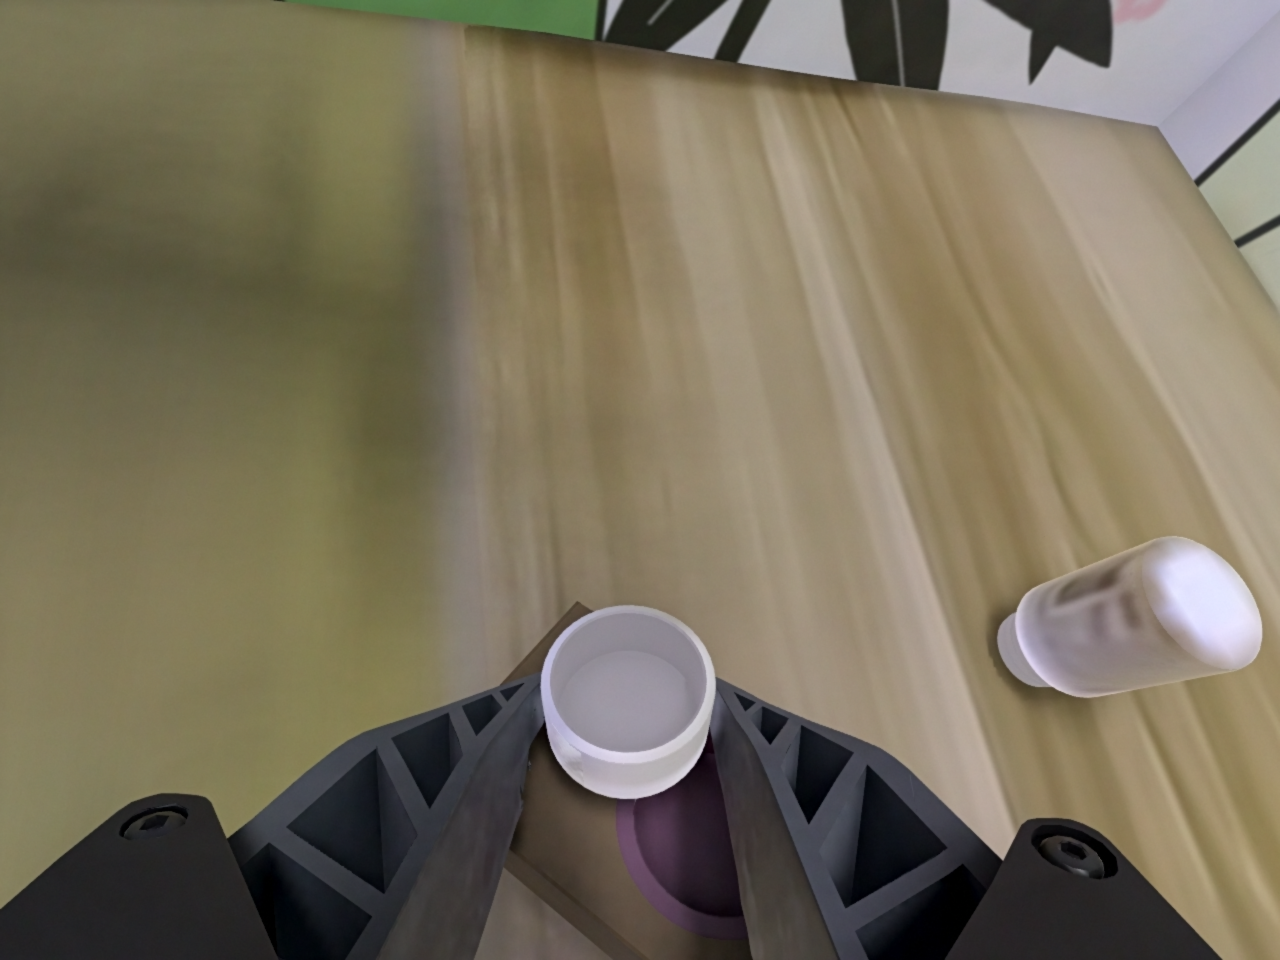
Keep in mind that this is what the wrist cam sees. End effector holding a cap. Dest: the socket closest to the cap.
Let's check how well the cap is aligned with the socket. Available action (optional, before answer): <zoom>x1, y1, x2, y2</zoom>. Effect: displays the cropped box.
<zoom>370, 400, 930, 960</zoom>
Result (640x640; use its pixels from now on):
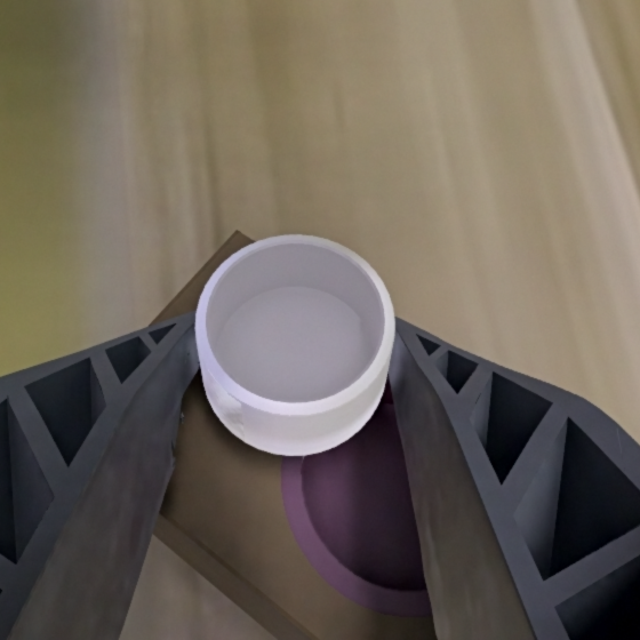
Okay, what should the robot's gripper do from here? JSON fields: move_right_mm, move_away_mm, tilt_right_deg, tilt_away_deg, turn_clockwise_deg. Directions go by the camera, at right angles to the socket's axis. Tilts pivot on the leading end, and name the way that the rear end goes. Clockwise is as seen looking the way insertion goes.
{"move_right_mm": 19.4, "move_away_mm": -6.1, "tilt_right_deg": 3, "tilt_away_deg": 0, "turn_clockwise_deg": 0}
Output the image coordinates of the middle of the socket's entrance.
(398, 477)
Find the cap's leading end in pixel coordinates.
(294, 363)
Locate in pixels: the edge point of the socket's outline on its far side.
(418, 386)
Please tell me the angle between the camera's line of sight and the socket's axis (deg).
21.2°
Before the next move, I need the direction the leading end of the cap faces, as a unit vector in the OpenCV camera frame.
[-0.02, 0.72, 0.70]
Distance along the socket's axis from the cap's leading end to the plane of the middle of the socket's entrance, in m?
0.012 m
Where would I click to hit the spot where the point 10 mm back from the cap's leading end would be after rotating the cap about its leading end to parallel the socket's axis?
(299, 331)
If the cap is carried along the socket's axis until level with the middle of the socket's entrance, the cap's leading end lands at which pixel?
(289, 398)
